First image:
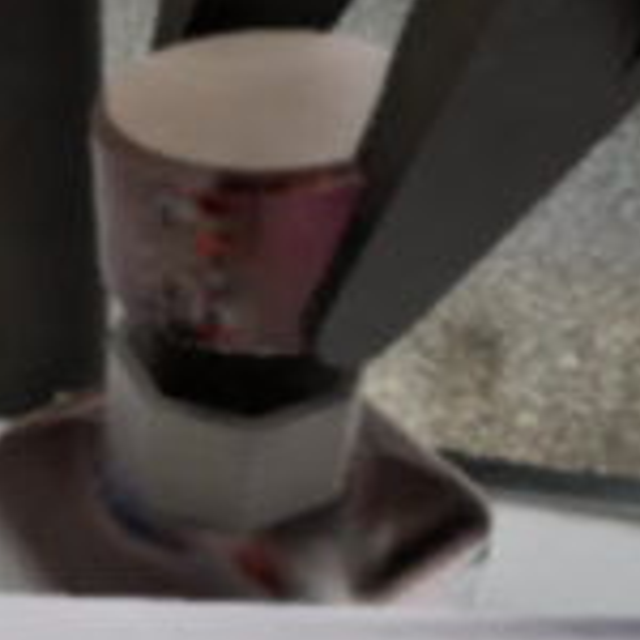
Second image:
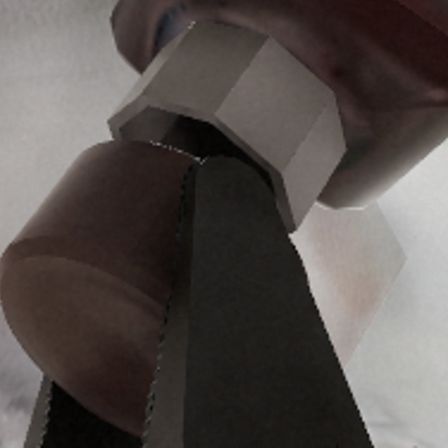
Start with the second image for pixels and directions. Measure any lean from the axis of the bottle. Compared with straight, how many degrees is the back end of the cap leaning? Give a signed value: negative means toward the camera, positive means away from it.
-5.9°

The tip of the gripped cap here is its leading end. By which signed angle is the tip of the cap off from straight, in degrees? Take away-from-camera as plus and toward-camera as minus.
+5.9°

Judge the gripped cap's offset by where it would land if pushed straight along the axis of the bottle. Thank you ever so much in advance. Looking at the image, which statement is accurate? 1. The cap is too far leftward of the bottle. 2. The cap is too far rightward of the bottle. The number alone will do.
2

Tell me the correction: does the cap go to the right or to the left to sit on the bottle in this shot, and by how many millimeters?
To the left, 2.5 millimeters
